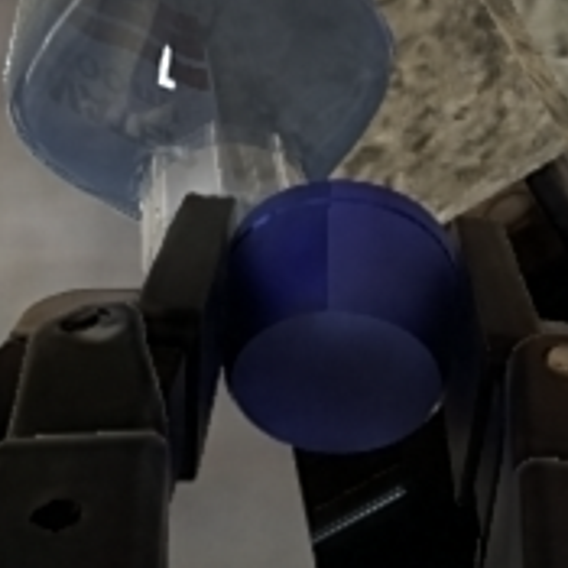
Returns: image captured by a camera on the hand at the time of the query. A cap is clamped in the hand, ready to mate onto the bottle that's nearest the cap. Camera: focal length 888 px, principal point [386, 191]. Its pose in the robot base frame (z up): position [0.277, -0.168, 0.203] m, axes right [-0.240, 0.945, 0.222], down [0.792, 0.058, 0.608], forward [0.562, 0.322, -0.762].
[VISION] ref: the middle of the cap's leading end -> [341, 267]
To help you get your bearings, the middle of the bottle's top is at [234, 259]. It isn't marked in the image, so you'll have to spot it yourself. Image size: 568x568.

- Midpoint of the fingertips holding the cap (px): [339, 270]
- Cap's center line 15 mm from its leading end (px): [338, 347]
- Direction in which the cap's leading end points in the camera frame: [-0.01, -0.60, 0.80]
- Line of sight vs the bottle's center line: 42 deg
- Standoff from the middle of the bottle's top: 9.0 mm
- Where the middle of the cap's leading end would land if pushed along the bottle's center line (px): [330, 226]
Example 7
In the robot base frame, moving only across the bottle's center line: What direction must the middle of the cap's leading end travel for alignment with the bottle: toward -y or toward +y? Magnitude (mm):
12.9 mm -y
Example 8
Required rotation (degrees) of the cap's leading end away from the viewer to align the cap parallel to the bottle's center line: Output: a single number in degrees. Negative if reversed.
-3
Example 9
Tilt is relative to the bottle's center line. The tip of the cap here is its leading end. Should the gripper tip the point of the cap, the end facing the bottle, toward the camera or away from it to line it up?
Toward the camera
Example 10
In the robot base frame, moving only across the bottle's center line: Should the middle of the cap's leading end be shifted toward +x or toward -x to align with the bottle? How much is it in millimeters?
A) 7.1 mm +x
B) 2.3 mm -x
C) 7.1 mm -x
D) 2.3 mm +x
A
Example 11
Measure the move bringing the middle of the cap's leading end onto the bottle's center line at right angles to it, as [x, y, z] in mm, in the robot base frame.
[7.1, -12.9, 0.0]
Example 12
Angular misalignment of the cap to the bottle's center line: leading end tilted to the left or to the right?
Right
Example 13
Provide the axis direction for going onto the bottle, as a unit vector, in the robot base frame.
[0.00, 0.00, -1.00]
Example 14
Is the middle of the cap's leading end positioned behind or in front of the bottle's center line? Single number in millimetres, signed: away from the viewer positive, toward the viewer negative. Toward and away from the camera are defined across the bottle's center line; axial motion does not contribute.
-2.6
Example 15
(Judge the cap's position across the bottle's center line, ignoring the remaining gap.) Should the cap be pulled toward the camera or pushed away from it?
pushed
